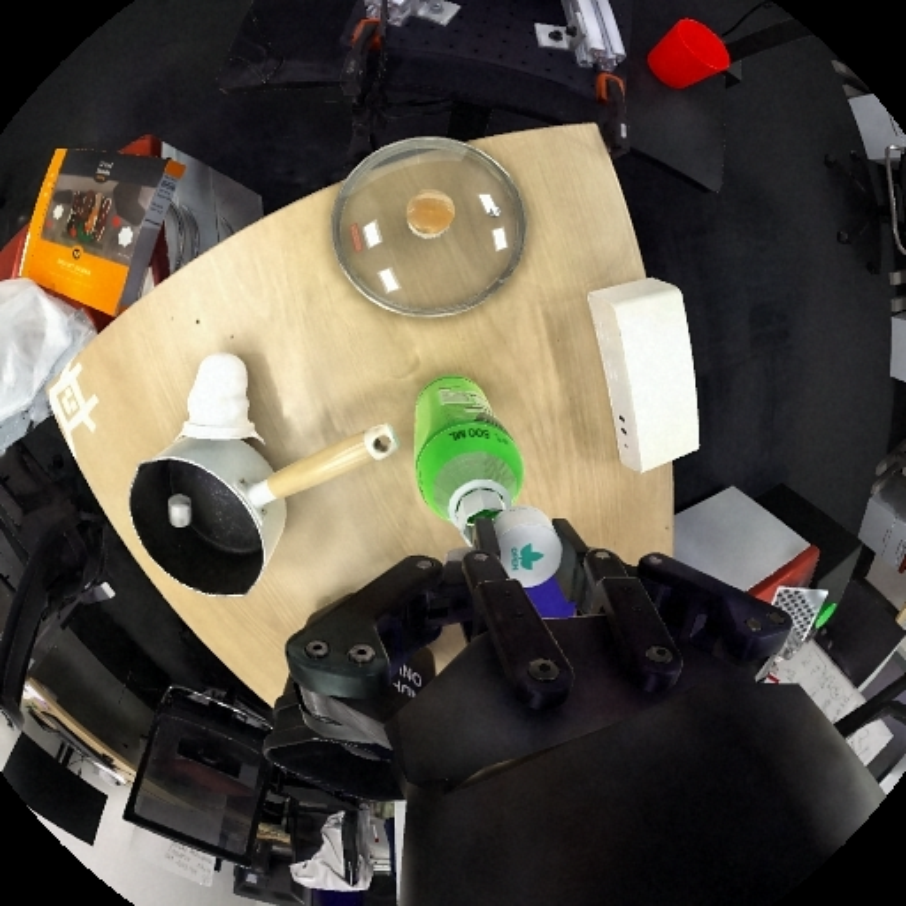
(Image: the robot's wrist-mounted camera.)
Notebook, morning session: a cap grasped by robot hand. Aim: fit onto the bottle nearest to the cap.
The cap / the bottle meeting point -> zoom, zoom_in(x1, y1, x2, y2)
zoom_in(430, 420, 630, 620)
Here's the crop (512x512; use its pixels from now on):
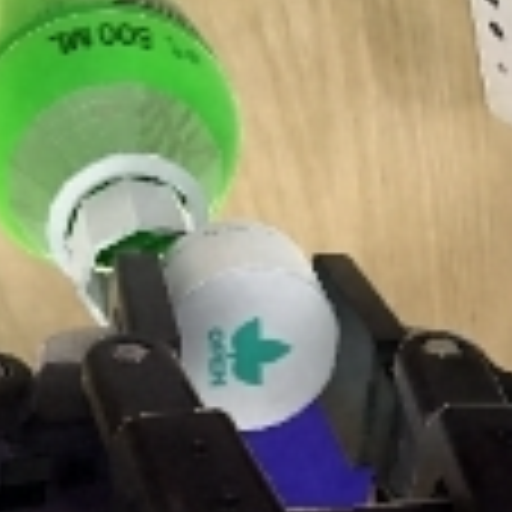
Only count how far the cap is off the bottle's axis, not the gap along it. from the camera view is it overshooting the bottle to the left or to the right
to the right
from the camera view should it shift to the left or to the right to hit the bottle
to the left
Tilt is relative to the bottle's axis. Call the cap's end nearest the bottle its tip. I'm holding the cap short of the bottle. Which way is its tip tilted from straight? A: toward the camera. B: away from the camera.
B
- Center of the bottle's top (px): [143, 280]
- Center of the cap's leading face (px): [230, 298]
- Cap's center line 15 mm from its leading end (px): [243, 337]
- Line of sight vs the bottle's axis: 35.4°
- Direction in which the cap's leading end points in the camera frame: [0.01, -0.22, 0.98]
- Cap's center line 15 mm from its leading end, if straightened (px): [250, 350]
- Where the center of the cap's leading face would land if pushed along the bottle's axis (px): [218, 269]
